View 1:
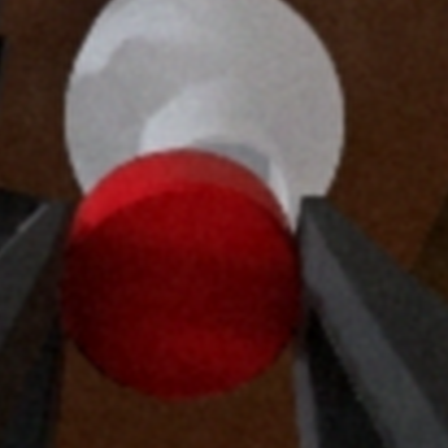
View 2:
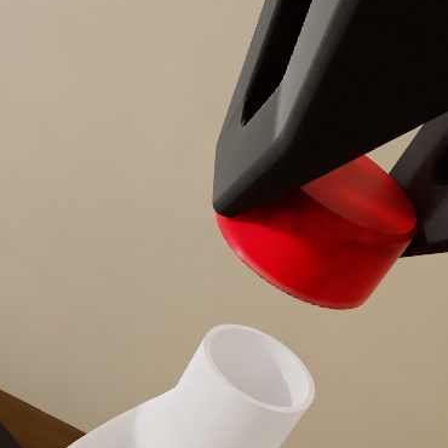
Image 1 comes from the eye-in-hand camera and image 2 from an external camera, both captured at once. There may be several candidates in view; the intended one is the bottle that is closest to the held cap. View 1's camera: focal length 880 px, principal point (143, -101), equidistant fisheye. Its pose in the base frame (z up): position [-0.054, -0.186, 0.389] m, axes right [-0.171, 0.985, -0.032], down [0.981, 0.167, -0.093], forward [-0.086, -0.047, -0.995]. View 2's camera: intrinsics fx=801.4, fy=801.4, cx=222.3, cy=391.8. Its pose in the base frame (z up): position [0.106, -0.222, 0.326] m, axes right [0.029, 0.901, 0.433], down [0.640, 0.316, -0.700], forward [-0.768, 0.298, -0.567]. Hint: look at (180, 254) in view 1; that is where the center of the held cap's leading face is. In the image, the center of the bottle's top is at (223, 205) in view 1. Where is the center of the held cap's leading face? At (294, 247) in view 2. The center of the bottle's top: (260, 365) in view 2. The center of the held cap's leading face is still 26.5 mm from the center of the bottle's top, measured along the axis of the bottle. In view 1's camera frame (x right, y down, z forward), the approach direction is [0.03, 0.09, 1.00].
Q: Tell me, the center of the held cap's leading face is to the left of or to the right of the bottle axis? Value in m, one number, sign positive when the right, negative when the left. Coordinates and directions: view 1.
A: -0.0074
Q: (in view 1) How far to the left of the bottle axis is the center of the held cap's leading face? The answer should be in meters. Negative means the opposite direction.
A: 0.0074
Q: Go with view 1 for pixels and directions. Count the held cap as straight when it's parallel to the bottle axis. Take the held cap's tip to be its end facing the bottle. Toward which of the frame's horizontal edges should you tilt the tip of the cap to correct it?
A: Toward the bottom edge
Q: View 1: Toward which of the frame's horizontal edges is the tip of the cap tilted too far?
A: Toward the top edge
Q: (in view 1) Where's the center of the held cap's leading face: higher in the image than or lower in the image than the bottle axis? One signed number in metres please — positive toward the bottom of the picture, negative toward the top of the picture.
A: 0.0003
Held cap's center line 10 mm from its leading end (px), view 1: (182, 282)
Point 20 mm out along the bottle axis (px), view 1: (231, 238)
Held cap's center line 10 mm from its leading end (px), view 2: (324, 202)
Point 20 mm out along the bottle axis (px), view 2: (310, 286)
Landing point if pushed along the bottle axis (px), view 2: (227, 358)
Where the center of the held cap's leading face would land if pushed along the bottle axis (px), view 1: (179, 206)
